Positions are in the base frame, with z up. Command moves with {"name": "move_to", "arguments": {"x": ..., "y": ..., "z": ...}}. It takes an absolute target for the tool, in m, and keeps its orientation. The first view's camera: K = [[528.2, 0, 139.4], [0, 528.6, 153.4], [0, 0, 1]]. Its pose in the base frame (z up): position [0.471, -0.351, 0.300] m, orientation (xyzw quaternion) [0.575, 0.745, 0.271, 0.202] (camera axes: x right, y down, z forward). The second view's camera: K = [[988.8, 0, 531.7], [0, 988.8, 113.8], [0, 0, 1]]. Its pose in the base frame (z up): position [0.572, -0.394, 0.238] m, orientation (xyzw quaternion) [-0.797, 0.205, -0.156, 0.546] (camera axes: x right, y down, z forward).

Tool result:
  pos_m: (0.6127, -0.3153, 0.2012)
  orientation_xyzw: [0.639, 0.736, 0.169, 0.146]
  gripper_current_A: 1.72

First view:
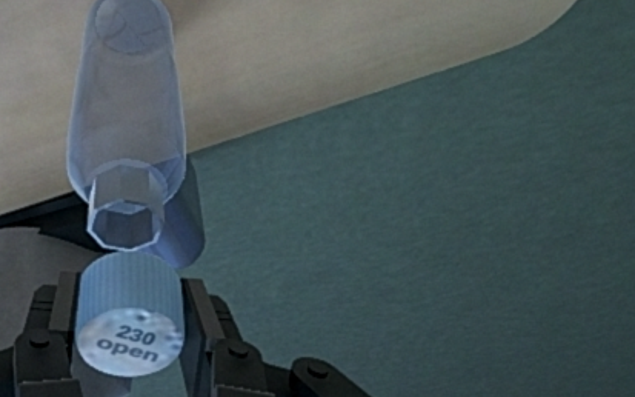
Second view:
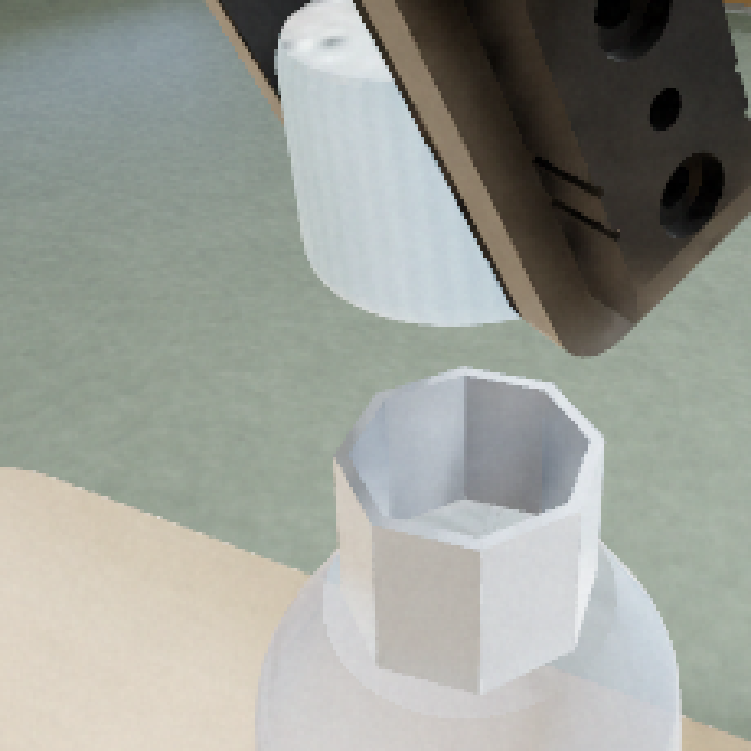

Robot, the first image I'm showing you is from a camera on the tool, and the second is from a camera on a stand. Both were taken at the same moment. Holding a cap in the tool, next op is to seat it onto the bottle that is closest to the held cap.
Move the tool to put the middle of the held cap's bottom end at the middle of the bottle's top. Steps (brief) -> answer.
Now at (0.6127, -0.3153, 0.2012)
Move by (-0.0018, -0.0021, -0.0251)
x: 0.6127 - 0.0018 = 0.6109
y: -0.3153 - 0.0021 = -0.3174
z: 0.2012 - 0.0251 = 0.1761
So: {"name": "move_to", "arguments": {"x": 0.6109, "y": -0.3174, "z": 0.1761}}
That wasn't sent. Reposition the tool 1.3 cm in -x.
{"name": "move_to", "arguments": {"x": 0.5997, "y": -0.3153, "z": 0.2012}}
